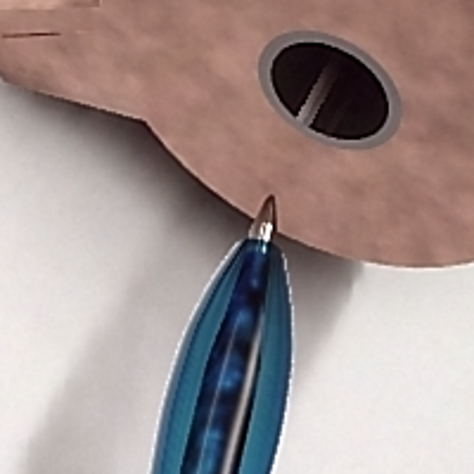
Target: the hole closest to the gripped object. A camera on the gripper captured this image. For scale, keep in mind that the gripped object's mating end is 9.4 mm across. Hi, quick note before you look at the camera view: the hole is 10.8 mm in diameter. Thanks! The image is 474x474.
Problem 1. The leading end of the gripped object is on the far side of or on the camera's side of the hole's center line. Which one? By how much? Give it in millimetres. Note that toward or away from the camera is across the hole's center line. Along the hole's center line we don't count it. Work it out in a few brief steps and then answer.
Leading end at (271, 195), hole at (329, 92)
Gap along the axis ≈ 11.6 mm
Pushed straight in, it lands at (328, 94)
Its miss has a component of 2.6 px away from the camera
Scale that way ≈ 7.76 px/mm
Offset = 2.6 / 7.76 = 0.3 mm
So: far side, 0.3 mm

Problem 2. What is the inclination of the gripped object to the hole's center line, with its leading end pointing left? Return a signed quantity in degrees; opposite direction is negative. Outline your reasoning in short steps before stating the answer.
Leading end at (271, 195)
20 mm back along its center line: (223, 408)
If it were straight, that would be at (166, 384)
The difference has a component of 62.0 px right
At about 12.78 px/mm, that's 62.0 / 12.78 = 4.9 mm
Its rear end leans asin(4.9 / 20) = 14° that way, so its leading end points left
So: 14

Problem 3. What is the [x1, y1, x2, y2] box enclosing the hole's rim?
[270, 42, 388, 140]

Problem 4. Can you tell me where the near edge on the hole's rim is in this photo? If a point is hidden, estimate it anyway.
(350, 54)

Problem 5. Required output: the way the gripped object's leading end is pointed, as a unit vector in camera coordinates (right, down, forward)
[0.21, -0.92, 0.33]

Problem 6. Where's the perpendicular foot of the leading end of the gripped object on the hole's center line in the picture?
(272, 193)
